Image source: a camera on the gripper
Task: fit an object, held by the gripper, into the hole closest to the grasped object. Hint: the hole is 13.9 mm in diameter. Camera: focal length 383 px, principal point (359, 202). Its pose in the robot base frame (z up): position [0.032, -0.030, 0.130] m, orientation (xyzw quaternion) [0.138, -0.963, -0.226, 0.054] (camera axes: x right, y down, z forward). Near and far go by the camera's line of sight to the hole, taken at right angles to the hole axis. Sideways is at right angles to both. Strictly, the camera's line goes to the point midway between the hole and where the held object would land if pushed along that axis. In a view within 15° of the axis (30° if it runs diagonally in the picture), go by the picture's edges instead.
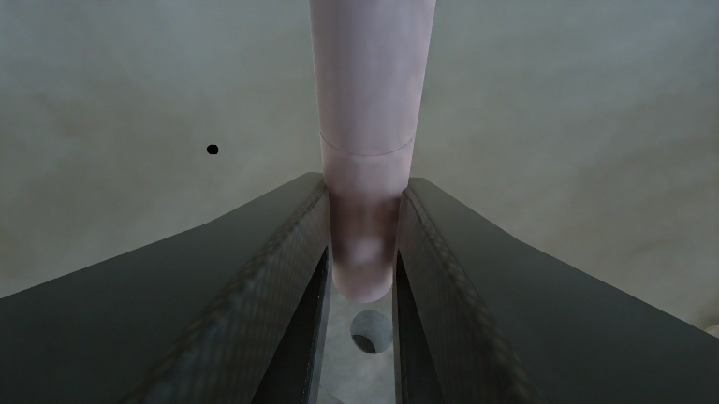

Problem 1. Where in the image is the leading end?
(362, 276)
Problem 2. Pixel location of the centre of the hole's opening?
(372, 331)
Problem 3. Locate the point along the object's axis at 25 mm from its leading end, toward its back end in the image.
(365, 202)
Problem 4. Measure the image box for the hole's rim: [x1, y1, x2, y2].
[350, 310, 393, 353]
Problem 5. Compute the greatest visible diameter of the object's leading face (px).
61
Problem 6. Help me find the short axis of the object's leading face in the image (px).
53
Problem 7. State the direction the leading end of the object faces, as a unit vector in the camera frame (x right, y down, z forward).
[-0.01, 0.65, 0.76]
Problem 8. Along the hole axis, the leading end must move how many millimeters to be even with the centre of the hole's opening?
41.6 mm
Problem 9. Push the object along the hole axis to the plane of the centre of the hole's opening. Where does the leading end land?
(332, 341)
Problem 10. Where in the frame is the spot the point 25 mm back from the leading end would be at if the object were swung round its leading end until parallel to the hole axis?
(394, 206)
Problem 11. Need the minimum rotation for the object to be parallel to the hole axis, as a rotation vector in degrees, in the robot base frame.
[0, -5, -11]
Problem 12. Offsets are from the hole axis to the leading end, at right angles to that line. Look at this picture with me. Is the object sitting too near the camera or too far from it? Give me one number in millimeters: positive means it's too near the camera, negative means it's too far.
+9.3 mm
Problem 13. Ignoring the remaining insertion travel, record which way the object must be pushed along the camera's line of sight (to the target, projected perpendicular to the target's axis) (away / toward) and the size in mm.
Away, 9.3 mm
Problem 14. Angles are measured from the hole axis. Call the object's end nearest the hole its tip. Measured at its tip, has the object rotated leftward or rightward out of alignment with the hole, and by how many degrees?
Rightward, 11°
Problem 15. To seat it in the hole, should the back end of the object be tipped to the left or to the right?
right
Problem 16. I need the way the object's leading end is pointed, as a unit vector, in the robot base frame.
[-0.27, 0.88, -0.39]
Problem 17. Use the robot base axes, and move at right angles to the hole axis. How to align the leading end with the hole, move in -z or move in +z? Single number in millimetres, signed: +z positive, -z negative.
-4.2
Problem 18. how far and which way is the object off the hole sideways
8.9 mm left
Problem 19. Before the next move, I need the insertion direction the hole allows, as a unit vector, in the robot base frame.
[-0.07, 0.91, -0.40]
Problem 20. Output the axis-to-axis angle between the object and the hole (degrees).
12
